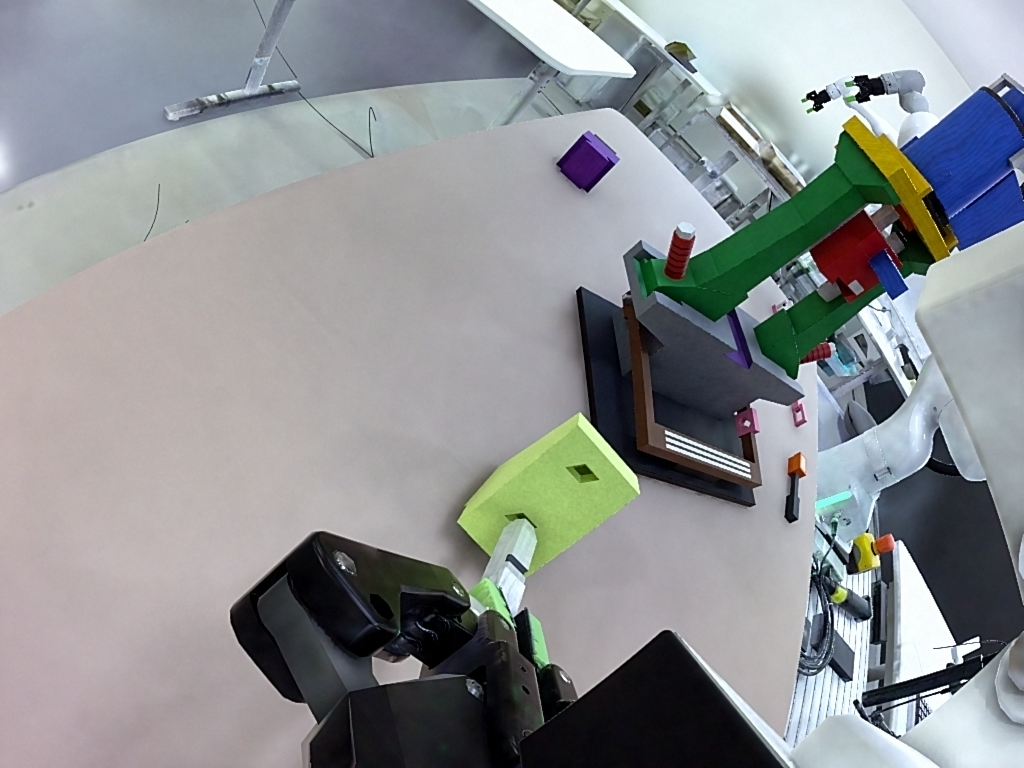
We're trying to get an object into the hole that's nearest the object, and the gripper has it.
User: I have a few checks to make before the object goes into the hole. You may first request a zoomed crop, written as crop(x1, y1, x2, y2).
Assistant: crop(460, 480, 560, 580)
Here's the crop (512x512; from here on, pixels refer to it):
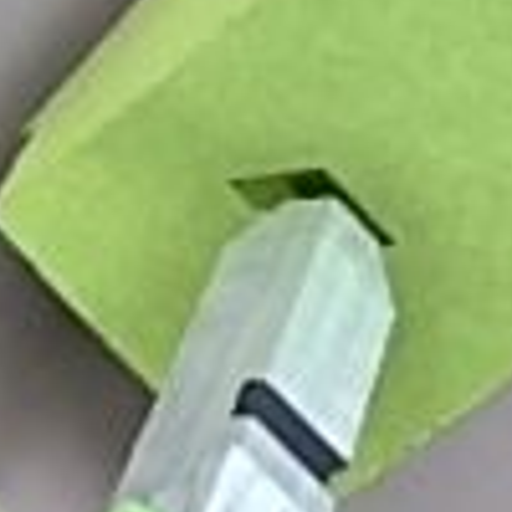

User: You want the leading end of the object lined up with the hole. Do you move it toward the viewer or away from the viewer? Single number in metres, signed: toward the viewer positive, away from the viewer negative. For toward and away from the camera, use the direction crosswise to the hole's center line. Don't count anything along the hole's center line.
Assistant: -0.0026

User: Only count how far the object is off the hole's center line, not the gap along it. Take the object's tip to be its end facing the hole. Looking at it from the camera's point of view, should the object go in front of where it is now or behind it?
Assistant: behind

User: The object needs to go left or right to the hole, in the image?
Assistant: Left

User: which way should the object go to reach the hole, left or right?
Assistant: left

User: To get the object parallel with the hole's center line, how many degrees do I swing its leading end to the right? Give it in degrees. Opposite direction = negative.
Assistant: -1

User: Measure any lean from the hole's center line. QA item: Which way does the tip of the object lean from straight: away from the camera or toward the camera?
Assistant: The tip leans 3° toward the camera.

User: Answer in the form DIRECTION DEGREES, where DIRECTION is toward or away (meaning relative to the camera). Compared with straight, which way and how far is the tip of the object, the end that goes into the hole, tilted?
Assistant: toward 3

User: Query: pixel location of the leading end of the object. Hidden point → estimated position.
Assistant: (332, 221)

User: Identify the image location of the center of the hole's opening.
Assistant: (311, 212)

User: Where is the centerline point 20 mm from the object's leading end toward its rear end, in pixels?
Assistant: (294, 322)

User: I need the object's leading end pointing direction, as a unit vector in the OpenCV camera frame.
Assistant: [0.19, -0.22, 0.96]

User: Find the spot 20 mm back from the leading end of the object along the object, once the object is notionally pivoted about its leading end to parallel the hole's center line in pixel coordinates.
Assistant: (302, 315)

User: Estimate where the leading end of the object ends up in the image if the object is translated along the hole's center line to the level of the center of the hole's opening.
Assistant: (339, 197)
